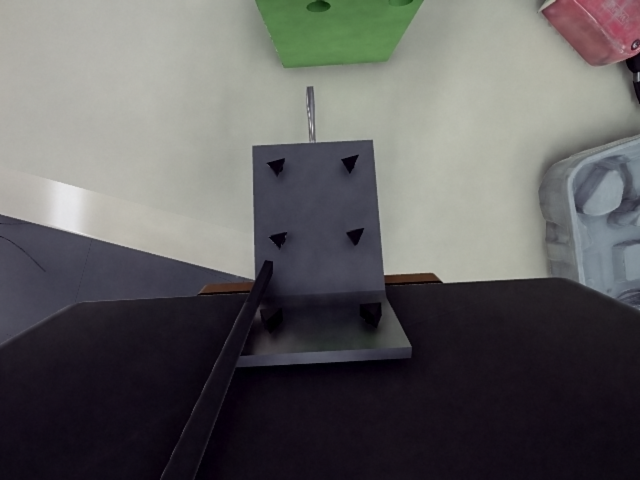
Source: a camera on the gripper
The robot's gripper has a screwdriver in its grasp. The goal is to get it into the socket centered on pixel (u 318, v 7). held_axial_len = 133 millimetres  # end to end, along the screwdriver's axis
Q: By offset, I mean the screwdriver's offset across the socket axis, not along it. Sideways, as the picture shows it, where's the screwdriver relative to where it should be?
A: Too far left

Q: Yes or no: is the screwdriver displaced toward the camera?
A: No

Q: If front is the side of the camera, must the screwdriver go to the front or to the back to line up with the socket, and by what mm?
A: To the front, 13.1 mm.

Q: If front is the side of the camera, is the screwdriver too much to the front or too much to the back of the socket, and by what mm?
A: Too much to the back, 13.1 mm.
